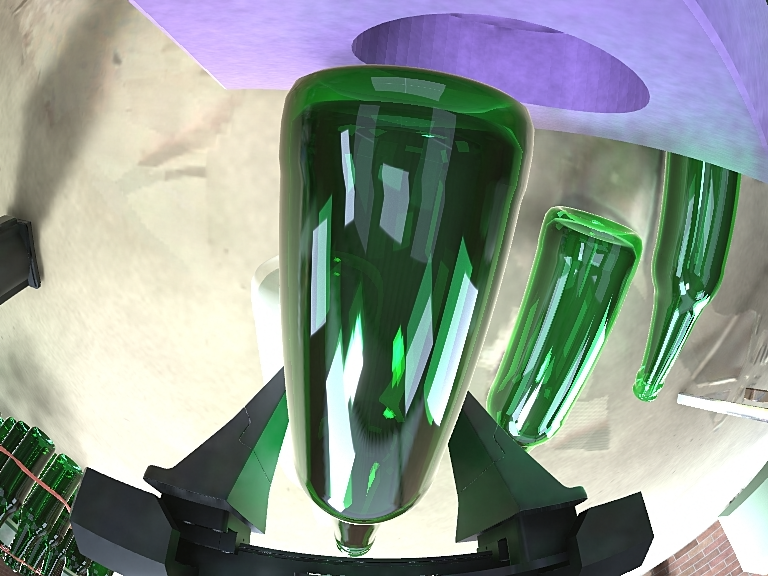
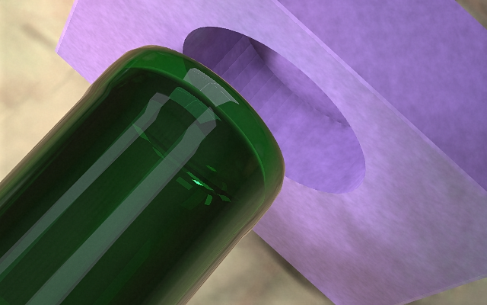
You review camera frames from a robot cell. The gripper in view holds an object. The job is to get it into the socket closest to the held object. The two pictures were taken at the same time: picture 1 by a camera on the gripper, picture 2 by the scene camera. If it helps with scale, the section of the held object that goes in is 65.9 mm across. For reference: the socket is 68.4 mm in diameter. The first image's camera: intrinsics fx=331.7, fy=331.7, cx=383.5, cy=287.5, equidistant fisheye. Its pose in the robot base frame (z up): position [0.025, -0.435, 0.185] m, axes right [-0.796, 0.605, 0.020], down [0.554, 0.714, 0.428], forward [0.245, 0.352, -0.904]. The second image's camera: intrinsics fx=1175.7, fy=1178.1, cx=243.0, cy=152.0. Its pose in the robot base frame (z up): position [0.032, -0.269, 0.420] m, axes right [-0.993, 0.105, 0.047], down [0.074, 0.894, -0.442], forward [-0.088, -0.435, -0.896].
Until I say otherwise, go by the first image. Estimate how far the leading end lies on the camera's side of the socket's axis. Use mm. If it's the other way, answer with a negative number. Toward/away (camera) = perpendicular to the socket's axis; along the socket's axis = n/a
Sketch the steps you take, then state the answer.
The first image: leading end at [412, 88], socket at [500, 73]
The second image: leading end at [210, 113], socket at [271, 113]
Let g be the gap along the axis, d the offset away from the first image's camera, and s the offset to the right in the first image
s ≈ -21.0 mm
In the first image it looks 7.1 mm out along the axis: 0.97 g + 0.25 d + 0.03 s = 7.1
In the second image it looks -14.1 mm across the axis (right is positive): 0.45 d + 0.9 s = -14.1
Solving: g = 5.2 mm, d = 10.7 mm
=> -10.7

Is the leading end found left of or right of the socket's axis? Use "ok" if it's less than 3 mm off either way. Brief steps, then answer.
Leading end at [412, 88], socket at [500, 73]
Gap along the axis ≈ 5.3 mm
Pushed straight in, it lands at [415, 70]
Its miss has a component of 85.4 px left
Scale that way ≈ 4.07 px/mm
Offset = 85.4 / 4.07 = 21.0 mm
=> left

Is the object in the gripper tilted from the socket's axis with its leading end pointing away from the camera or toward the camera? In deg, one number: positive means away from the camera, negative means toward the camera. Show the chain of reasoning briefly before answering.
If it were straight, the object would be seen about 80° from end-on
It's seen about 80° from end-on
Its rear end leans 80 - 80 = 0°
=> 0

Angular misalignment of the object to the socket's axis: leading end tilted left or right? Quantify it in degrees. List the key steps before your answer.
Leading end at [412, 88]
50 mm back along its center line: [390, 262]
If it were straight, that would be at [391, 262]
The difference has a component of 0.2 px left
At about 3.37 px/mm, that's 0.2 / 3.37 = 0.1 mm
Its rear end leans asin(0.1 / 50) = 0° that way
=> 0°
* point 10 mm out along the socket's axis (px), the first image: [495, 113]
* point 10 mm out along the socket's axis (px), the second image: [251, 136]
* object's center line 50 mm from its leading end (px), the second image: [106, 229]
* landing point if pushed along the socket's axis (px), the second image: [221, 102]
